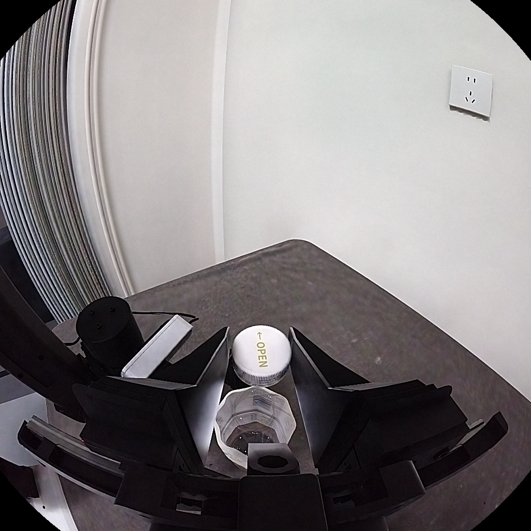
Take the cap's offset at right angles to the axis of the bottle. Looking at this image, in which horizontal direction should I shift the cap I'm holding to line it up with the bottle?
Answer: To the left.
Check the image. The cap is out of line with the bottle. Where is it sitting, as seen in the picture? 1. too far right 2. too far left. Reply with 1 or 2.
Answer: 1
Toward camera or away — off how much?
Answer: 15.2 mm away from the camera.
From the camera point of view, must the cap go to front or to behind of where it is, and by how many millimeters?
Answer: To front, 15.2 mm
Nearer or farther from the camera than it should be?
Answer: farther
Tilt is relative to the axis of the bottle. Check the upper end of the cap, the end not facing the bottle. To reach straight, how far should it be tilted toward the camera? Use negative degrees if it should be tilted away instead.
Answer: -4°
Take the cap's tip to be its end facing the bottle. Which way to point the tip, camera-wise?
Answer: Toward the camera.
